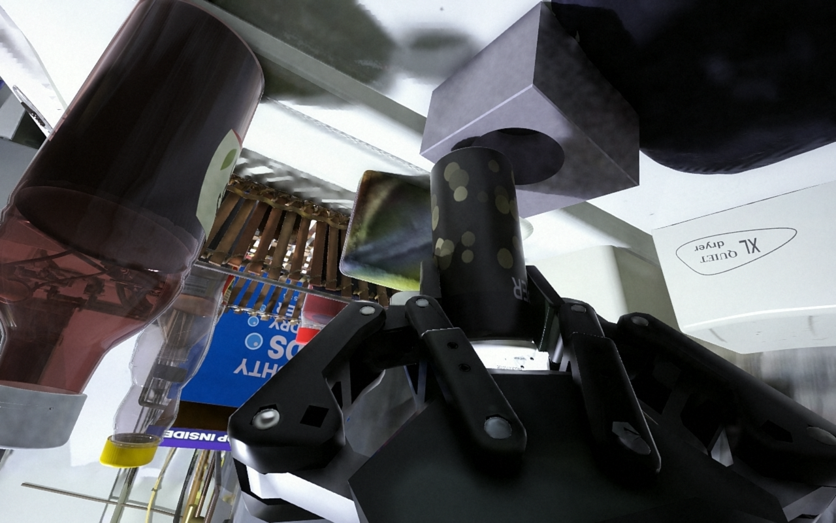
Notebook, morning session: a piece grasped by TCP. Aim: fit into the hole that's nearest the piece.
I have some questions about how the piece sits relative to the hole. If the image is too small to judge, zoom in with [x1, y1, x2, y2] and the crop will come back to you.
[280, 50, 630, 400]
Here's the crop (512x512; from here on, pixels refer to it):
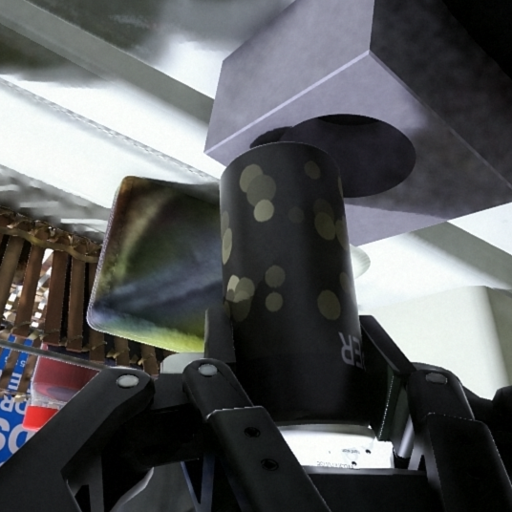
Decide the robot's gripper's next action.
Tilt the piece's tail end 13° left, pivoting on its leading end. Move the piece 20.8 mm right and 4.2 mm towards the camera. Then guide it straight in.
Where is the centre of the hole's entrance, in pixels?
(343, 160)
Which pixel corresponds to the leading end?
(278, 176)
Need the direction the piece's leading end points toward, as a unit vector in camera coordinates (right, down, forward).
[-0.04, -0.93, 0.35]
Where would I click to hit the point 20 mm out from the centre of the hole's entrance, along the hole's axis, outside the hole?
(336, 213)
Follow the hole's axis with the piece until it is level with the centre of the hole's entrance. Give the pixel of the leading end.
(280, 162)
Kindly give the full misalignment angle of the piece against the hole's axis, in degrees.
13°
